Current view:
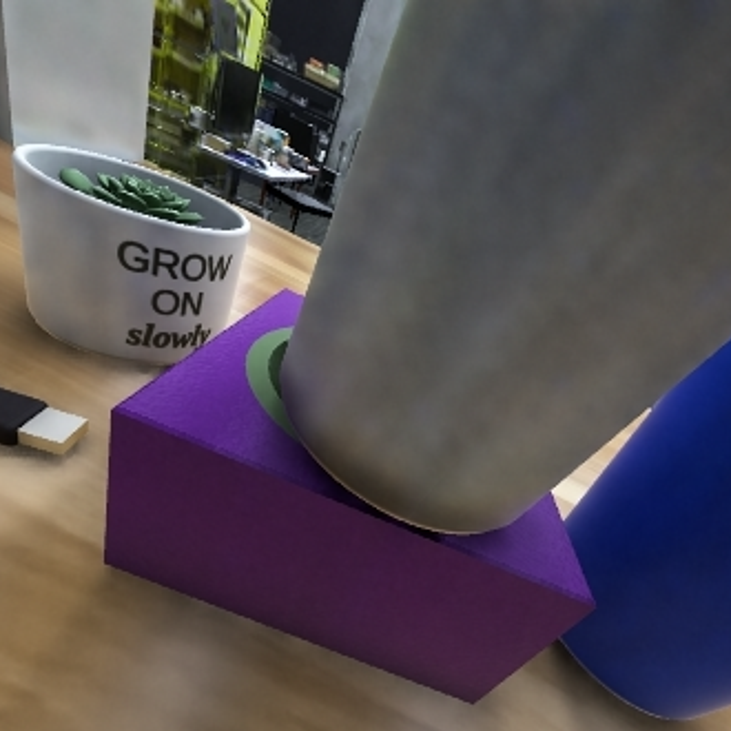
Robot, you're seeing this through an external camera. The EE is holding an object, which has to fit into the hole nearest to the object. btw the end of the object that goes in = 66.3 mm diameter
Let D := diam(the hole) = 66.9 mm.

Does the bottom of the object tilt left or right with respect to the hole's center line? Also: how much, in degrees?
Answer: 4 degrees left
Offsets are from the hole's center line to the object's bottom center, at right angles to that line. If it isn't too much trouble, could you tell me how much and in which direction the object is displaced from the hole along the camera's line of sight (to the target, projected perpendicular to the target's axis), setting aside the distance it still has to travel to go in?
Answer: 16.3 mm toward the camera
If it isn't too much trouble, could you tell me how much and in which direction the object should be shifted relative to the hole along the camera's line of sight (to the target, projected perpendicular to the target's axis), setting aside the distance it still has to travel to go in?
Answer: 16.3 mm away from the camera
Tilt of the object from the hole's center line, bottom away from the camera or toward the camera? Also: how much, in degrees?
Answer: 3 degrees away
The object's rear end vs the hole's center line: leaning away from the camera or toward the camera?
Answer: toward
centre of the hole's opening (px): (385, 395)
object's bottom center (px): (404, 424)
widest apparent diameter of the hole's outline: 243 px
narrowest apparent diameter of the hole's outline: 111 px
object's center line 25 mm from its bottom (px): (461, 339)
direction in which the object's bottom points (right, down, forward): [-0.41, 0.71, 0.57]
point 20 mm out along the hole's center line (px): (416, 332)
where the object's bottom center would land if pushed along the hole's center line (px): (398, 434)
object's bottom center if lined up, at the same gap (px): (390, 385)
